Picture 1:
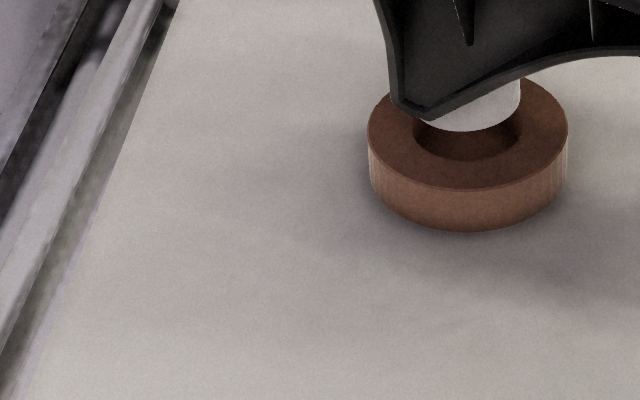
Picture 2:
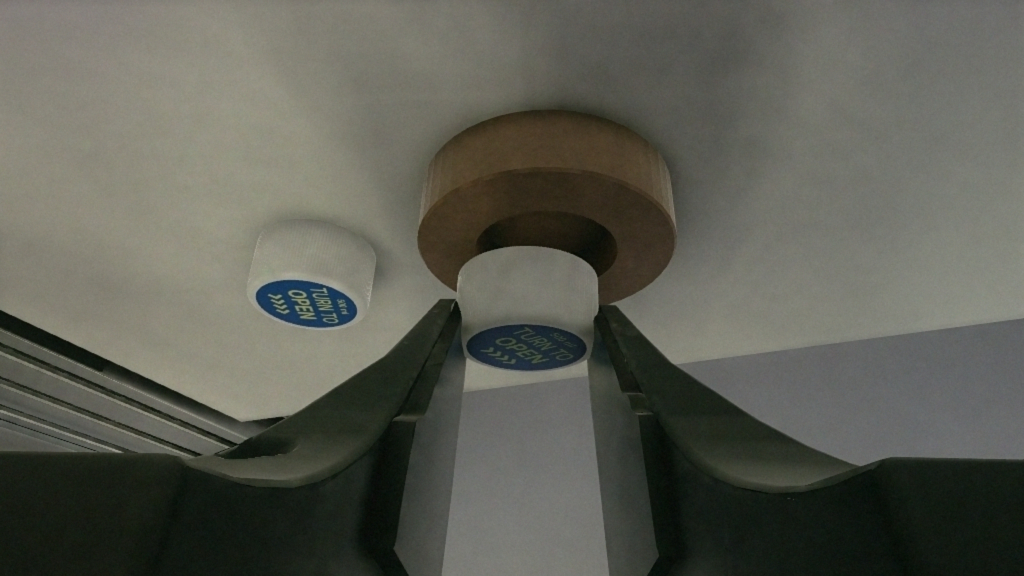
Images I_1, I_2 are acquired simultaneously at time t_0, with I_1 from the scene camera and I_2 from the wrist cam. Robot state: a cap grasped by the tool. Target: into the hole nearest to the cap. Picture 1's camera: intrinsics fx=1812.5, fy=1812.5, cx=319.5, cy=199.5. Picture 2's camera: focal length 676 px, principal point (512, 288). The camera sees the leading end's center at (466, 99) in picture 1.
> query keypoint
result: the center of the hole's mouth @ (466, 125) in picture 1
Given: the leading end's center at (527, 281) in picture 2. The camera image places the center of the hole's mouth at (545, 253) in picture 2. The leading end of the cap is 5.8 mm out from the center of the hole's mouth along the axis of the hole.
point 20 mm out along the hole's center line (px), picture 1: (465, 67)
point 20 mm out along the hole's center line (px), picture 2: (545, 335)
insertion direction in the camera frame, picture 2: [0.03, -0.86, 0.51]
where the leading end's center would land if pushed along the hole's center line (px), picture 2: (527, 258)
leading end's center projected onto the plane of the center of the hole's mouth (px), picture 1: (466, 115)

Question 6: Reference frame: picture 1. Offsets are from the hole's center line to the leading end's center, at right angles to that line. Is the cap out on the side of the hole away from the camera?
Yes

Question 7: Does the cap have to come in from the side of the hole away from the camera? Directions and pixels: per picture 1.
Yes

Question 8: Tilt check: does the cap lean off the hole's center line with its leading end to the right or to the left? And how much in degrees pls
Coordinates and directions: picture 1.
right, 2°

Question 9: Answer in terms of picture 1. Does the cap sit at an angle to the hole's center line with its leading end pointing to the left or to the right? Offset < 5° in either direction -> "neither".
neither
